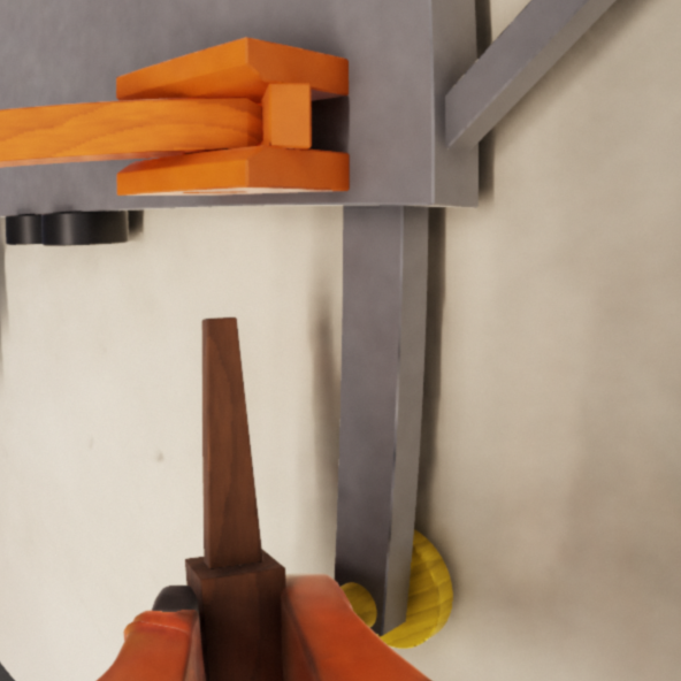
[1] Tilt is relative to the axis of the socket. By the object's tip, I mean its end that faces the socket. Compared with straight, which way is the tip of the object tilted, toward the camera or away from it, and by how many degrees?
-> Away from the camera, 10°
